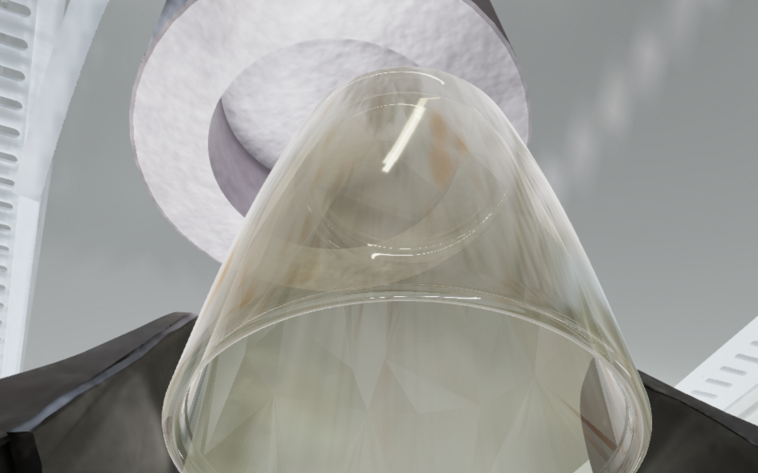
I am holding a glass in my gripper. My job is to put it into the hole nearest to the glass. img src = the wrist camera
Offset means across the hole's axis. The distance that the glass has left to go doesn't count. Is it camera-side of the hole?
Yes.
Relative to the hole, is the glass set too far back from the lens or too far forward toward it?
Too far forward toward the lens, 11 mm.
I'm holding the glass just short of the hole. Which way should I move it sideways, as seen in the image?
Left.
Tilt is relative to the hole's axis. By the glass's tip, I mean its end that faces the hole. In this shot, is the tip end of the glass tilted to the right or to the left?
It's tilted to the right.
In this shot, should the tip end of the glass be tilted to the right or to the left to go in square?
It should be tilted to the left.
